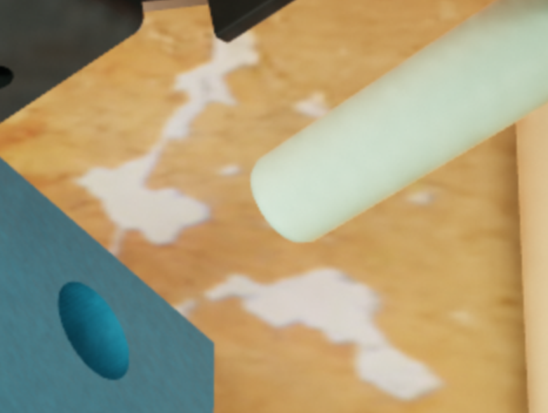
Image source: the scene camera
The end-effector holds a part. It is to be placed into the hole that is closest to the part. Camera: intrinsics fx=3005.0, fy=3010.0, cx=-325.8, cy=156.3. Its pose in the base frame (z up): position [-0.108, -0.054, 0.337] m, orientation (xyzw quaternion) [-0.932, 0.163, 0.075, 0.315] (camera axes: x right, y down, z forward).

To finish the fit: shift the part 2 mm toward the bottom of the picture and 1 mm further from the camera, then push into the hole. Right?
Not yet. Swing the part's rear end 2° toward the bottom of the picture and 3° further from the camera, pivoting on its leading end. Then make that move, and guide it straight in.

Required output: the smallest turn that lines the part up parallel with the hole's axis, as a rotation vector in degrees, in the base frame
[1, 4, 0]

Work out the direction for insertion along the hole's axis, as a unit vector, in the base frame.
[-0.83, 0.18, -0.53]

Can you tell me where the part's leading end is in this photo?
[278, 204]

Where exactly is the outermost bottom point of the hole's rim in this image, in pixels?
[121, 378]

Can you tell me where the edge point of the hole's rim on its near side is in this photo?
[70, 343]

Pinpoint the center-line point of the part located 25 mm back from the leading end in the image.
[487, 73]

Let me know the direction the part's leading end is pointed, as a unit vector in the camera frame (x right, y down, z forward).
[-0.64, 0.49, 0.60]

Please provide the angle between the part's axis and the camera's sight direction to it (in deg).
62°

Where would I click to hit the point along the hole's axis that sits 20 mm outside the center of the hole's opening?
[252, 241]

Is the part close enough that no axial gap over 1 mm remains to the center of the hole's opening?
no

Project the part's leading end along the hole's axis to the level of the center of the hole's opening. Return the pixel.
[80, 316]

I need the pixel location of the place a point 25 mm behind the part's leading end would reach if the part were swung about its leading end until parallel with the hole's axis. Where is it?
[498, 80]
